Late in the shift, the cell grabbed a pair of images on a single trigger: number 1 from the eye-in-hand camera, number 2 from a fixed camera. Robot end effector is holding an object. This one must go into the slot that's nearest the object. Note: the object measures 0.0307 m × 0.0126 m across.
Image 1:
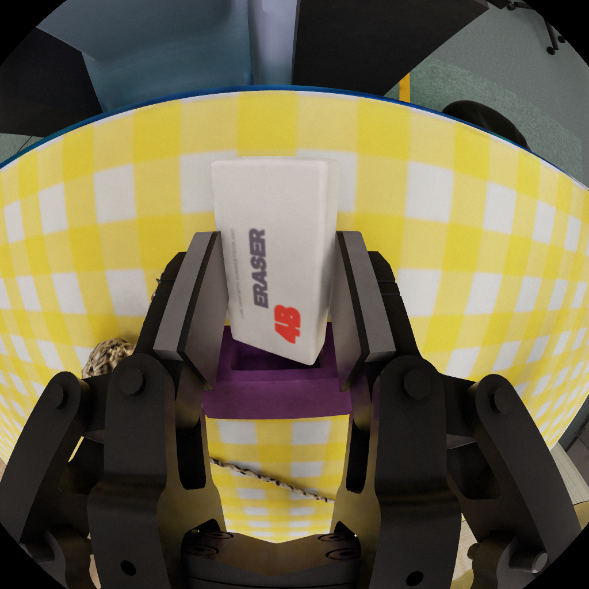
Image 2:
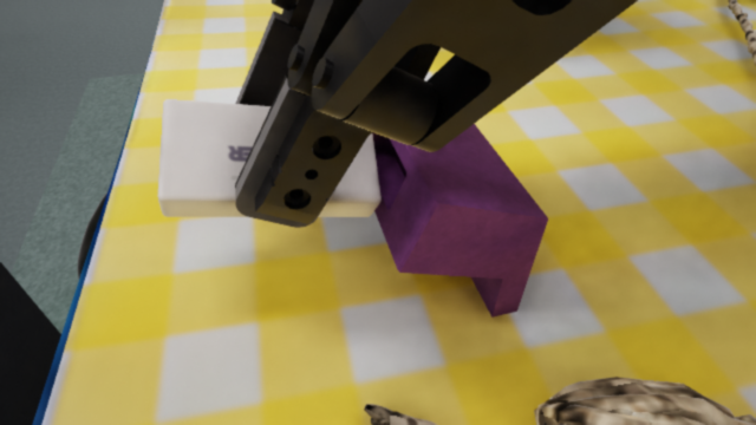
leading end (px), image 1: (277, 342)
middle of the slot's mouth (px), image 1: (277, 352)
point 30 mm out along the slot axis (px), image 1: (271, 288)
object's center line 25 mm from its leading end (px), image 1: (275, 279)
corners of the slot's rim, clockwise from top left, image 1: (234, 337), (320, 335), (325, 367), (230, 370)
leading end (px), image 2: (371, 165)
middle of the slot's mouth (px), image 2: (382, 161)
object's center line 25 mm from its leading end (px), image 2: (290, 162)
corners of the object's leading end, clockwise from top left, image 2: (371, 111), (383, 202), (371, 218), (360, 133)
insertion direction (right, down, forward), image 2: [0.90, 0.11, 0.43]
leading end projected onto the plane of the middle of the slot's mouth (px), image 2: (379, 166)
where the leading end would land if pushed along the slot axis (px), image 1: (277, 347)

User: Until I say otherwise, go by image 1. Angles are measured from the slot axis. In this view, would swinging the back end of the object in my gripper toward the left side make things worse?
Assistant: No

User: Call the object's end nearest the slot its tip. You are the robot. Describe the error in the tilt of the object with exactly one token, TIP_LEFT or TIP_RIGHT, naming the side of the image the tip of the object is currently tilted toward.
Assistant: TIP_LEFT

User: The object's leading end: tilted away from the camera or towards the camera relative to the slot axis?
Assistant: towards

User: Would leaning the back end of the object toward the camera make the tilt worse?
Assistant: No

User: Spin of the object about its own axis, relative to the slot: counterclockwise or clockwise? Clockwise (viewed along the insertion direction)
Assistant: clockwise

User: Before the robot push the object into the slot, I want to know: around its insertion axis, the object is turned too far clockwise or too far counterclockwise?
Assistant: Too far clockwise

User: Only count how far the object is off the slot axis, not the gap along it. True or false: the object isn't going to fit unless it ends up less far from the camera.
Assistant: True

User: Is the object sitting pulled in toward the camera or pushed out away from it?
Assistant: Pushed out away from the camera, 2 mm.

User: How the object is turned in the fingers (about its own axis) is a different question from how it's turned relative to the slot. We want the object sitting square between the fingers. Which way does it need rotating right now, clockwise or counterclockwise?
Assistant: It needs rotating counterclockwise, by 25°.

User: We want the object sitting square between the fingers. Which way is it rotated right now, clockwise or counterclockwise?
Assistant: Right now it's rotated clockwise, by 25°.

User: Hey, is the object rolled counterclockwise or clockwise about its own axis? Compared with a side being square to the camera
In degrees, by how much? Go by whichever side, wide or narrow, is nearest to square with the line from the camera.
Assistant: 28° clockwise
